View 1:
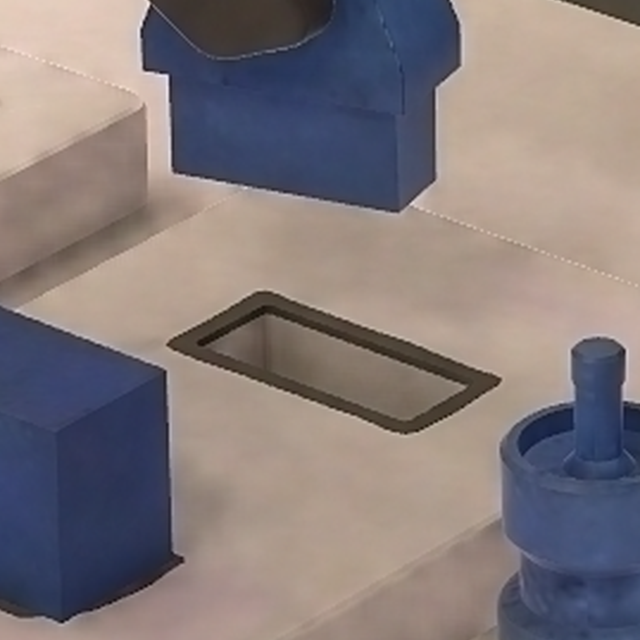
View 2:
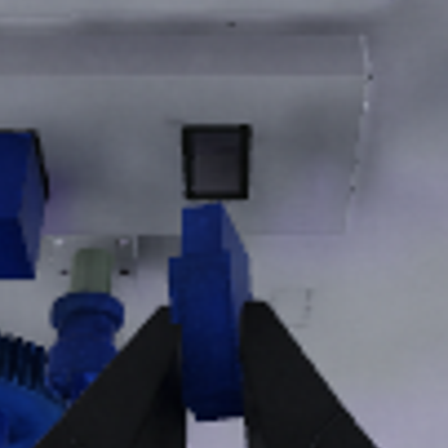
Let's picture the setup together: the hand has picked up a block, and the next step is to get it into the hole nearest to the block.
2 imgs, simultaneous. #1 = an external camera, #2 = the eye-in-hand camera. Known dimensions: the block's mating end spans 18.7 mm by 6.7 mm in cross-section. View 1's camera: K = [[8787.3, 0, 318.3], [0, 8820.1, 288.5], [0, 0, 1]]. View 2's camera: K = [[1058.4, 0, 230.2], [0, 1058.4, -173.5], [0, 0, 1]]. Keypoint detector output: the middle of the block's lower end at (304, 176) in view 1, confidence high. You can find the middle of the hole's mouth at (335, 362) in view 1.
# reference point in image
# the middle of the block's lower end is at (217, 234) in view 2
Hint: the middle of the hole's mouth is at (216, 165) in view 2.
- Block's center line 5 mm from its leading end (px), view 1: (302, 114)
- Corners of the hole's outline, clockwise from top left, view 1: (191, 343), (266, 303), (480, 381), (406, 423)
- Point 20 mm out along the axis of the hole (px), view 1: (331, 117)
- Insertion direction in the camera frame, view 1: [0.02, 0.90, 0.44]
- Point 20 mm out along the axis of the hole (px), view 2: (216, 277)
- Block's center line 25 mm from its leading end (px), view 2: (217, 397)
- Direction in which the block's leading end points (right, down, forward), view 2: [-0.01, -0.64, 0.77]
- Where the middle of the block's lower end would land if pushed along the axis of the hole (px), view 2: (217, 156)
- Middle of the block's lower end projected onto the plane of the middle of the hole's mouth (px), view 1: (307, 350)
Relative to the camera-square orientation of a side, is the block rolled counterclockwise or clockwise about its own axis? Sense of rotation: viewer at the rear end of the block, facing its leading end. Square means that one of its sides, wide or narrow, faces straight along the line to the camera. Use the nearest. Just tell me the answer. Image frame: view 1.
Clockwise
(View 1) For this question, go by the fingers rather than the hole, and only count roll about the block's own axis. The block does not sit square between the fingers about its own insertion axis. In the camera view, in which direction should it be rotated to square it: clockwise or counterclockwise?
Clockwise
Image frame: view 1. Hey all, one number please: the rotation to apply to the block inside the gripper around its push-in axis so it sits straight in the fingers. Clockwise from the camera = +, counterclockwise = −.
11.2°
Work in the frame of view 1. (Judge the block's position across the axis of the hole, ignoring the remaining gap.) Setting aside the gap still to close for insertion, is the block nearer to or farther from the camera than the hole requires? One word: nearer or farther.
farther
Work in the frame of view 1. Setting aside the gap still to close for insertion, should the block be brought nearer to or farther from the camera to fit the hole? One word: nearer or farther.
nearer
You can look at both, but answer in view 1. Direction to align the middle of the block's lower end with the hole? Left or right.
Right
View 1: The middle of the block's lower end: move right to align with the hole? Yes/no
Yes
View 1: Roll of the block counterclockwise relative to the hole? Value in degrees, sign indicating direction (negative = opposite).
14.5
